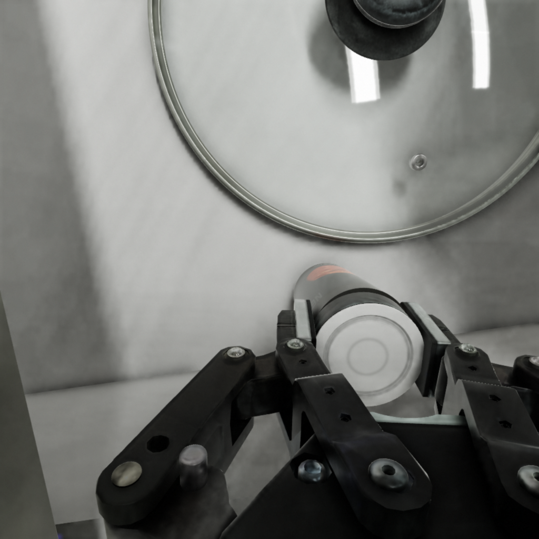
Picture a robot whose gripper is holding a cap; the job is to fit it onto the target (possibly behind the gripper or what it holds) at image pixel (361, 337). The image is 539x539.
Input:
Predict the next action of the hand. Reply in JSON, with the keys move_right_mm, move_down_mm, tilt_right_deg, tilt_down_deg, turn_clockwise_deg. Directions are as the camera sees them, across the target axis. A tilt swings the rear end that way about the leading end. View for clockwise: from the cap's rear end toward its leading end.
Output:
{"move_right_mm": 1.7, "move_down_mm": -0.3, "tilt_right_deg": 2, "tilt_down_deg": -7, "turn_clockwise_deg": 0}

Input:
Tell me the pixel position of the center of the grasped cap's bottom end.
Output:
(360, 341)

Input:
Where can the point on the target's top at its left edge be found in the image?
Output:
(311, 337)

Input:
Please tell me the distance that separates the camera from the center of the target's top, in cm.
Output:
16.0 cm

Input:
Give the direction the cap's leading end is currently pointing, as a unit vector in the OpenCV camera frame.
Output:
[0.02, -0.25, 0.97]

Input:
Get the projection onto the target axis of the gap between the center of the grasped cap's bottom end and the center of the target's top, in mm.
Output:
4.2 mm

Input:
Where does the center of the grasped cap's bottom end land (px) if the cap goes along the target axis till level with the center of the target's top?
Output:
(357, 338)

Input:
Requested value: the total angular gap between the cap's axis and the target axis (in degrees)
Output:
8°

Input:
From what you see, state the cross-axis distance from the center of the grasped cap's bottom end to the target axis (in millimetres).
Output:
1.7 mm
